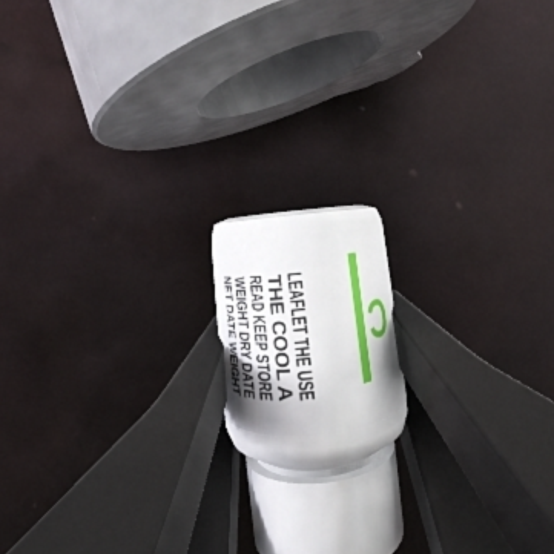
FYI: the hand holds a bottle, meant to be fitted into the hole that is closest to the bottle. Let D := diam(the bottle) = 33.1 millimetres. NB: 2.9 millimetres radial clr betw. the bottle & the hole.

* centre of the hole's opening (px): x=290, y=79
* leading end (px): x=294, y=212
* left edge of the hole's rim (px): x=199, y=114
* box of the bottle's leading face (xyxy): [213, 203, 376, 220]
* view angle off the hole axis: 76°
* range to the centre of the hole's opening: 10.3 cm
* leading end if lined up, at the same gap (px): x=337, y=196
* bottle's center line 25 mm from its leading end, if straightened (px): x=342, y=338
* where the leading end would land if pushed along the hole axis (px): x=251, y=99
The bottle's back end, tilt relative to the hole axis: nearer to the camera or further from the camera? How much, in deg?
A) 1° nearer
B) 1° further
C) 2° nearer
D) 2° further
C
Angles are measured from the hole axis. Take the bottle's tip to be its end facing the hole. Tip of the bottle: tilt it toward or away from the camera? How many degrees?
Toward, 2°
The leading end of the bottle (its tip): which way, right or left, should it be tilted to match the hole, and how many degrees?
Left, 15°
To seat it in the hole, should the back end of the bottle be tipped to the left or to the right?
right
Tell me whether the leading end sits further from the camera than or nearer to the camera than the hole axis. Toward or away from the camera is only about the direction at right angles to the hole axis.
further
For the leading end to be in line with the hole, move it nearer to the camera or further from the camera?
nearer
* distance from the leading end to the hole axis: 10 mm
